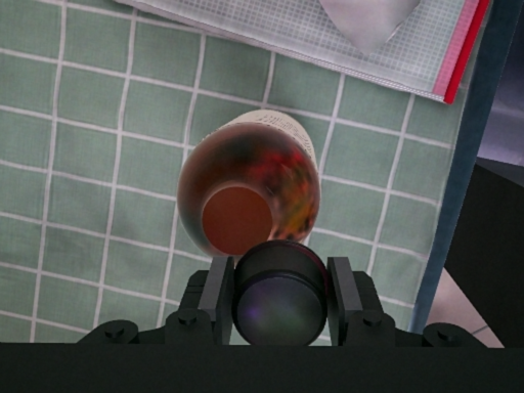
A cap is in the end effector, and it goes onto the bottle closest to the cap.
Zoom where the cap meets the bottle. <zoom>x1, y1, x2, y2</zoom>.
<zoom>150, 130, 400, 380</zoom>
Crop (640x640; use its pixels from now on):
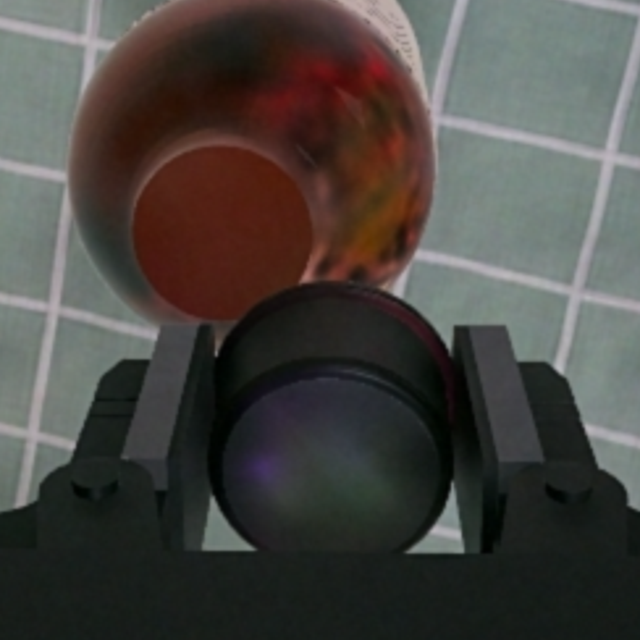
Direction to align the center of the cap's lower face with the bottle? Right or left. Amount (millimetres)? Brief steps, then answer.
Leading end at (333, 392), bottle at (222, 234)
Gap along the axis ≈ 13.9 mm
Pushed straight on, it lands at (337, 357)
Its miss has a component of 141.5 px right
Scale that way ≈ 6.89 px/mm
Offset = 141.5 / 6.89 = 20.5 mm
Final answer: left, 20.5 mm
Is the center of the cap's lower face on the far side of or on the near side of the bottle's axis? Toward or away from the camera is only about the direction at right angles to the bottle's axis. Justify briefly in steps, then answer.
Leading end at (333, 392), bottle at (222, 234)
Gap along the axis ≈ 13.9 mm
Pushed straight on, it lands at (337, 357)
Its miss has a component of 90.7 px to the far side
Scale that way ≈ 6.58 px/mm
Offset = 90.7 / 6.58 = 13.8 mm
Final answer: far side
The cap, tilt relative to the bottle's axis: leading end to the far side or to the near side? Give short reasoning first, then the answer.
If it were straight, the cap would be seen about 22° from end-on
It's seen about 28° from end-on
Its back end leans 28 - 22 = 6° to the far side, so its leading end points to the near side
Final answer: near side
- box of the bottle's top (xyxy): [130, 144, 312, 321]
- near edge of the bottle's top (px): (242, 146)
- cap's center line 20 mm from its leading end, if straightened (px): (327, 452)
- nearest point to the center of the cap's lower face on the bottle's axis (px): (210, 261)
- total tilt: 7 degrees
